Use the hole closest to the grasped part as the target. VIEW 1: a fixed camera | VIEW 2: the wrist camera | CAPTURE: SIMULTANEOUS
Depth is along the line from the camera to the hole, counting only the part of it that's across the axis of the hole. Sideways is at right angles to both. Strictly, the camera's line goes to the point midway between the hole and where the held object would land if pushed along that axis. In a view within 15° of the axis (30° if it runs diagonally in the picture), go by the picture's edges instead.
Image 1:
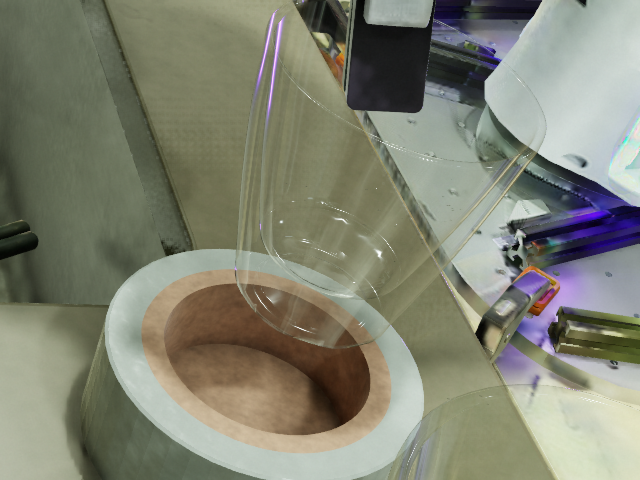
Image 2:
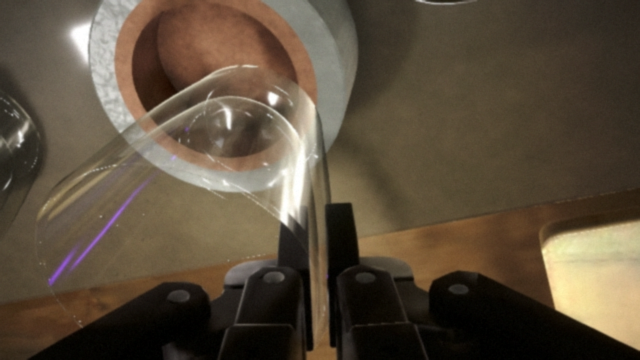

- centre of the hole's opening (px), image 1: [269, 355]
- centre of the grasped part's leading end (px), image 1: [311, 294]
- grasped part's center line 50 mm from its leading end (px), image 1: [375, 155]
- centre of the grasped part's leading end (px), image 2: [254, 125]
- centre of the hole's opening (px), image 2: [214, 85]
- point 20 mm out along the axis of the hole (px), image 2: [196, 113]
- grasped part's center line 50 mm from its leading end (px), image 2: [210, 221]
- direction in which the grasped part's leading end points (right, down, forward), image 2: [0.17, -0.60, 0.78]
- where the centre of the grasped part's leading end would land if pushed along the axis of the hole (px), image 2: [262, 109]
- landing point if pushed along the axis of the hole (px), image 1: [299, 323]
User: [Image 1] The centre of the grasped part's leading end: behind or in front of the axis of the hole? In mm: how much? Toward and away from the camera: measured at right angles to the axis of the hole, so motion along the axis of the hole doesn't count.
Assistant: behind, 18.0 mm
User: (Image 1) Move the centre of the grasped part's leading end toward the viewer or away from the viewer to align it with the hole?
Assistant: toward
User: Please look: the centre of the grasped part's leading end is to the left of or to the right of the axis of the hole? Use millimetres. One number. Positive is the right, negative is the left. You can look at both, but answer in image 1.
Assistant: 4.6
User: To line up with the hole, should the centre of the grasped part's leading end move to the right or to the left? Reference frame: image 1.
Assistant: left
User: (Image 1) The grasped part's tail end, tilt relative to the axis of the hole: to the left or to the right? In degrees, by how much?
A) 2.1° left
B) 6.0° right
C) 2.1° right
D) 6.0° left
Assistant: C
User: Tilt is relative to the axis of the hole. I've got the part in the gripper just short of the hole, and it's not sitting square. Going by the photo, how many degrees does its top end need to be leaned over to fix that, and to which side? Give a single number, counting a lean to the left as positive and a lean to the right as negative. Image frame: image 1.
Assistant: 2.1°
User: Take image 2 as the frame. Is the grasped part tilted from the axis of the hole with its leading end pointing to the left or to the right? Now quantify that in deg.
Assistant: left, 1.1°
